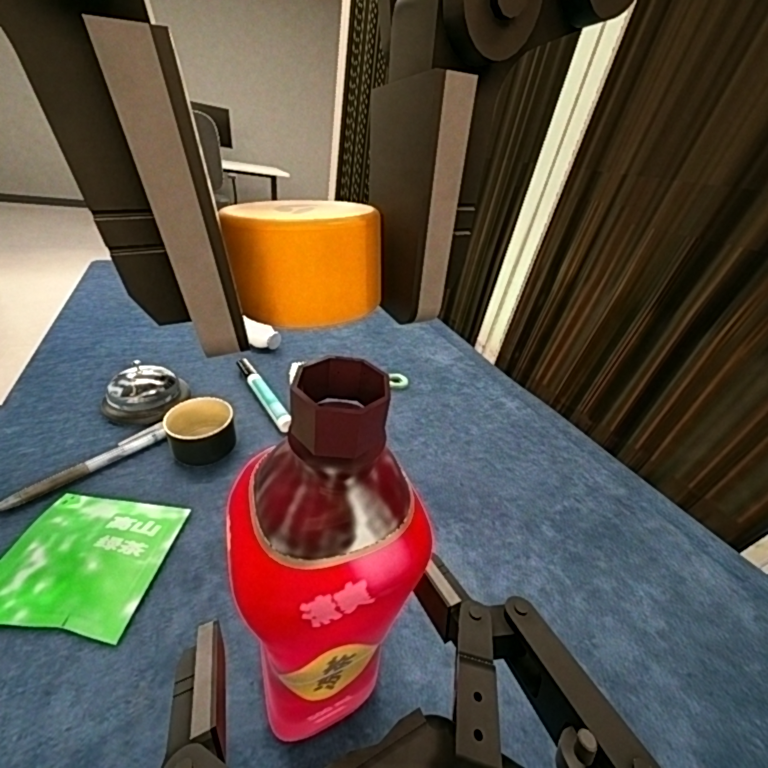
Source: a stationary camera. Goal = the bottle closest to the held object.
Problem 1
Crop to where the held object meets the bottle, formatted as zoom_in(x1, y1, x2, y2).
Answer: zoom_in(140, 110, 480, 450)
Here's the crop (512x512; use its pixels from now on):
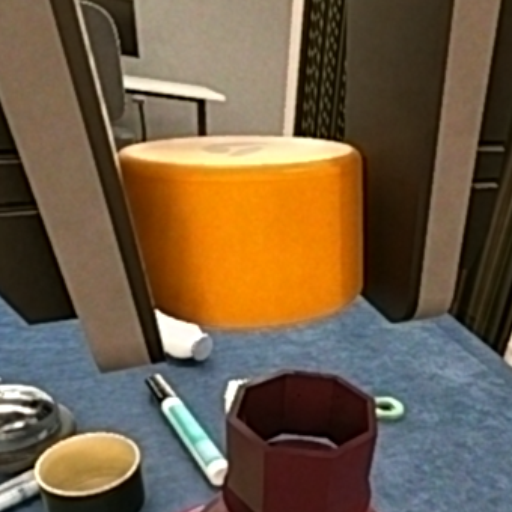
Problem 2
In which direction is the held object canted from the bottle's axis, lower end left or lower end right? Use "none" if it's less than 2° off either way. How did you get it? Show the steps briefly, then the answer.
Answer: Lower end at (258, 285)
10 mm back along its center line: (250, 213)
If it were straight, that would be at (260, 214)
The difference has a component of 9.9 px left
At about 7.68 px/mm, that's 9.9 / 7.68 = 1.3 mm
Its tail end leans asin(1.3 / 10) = 7° that way, so its lower end points right
So: right
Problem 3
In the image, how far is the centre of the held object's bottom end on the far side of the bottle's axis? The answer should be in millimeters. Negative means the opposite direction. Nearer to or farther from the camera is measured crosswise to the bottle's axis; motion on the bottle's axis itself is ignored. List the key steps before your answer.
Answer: Lower end at (258, 285), bottle at (305, 408)
Gap along the axis ≈ 17.7 mm
Pushed straight on, it lands at (256, 387)
Its miss has a component of 17.9 px farther from the camera
Scale that way ≈ 3.4 px/mm
Offset = 17.9 / 3.4 = 5.3 mm
So: +5.3
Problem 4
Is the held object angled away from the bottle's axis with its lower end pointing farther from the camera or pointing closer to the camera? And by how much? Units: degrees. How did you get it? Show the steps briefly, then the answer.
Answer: If it were straight, the held object would be seen about 69° from end-on
It's seen about 70° from end-on
Its tail end leans 70 - 69 = 1° farther from the camera, so its lower end points closer to the camera
So: 1° closer
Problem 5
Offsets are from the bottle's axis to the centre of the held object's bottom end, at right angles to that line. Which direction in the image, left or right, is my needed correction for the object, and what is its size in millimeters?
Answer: Right, 8.0 mm
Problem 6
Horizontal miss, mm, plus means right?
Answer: -8.0 mm
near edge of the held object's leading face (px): (250, 330)
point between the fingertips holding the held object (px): (269, 266)
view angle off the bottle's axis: 55°
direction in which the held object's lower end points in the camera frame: [-0.02, 0.82, 0.57]
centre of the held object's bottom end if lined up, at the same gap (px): (314, 305)
